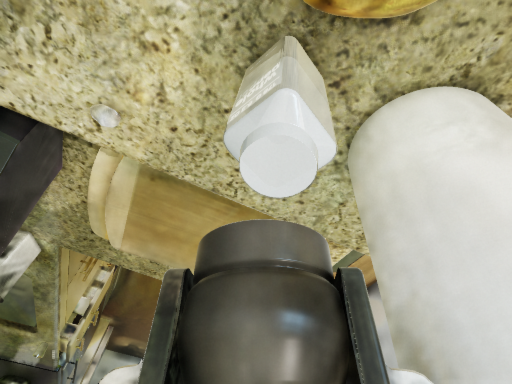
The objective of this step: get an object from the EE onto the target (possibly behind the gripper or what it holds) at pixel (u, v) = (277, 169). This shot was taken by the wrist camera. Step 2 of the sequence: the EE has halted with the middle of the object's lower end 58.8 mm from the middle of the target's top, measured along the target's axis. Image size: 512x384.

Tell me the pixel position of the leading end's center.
[263, 251]
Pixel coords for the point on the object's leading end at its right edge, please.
[328, 251]
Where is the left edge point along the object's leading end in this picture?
[198, 251]
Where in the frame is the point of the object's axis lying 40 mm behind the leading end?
[265, 382]
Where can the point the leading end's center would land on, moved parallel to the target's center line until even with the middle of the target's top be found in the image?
[271, 159]
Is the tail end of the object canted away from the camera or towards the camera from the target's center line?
away
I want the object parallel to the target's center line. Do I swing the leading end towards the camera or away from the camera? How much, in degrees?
away, 12°
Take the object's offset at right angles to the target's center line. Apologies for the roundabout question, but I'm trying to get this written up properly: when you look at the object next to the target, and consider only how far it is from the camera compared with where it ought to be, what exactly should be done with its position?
Move it farther from the camera
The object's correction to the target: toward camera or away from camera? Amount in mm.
Away from camera, 6.4 mm.
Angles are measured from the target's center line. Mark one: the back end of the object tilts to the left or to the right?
right
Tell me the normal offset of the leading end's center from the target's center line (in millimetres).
7.3 mm
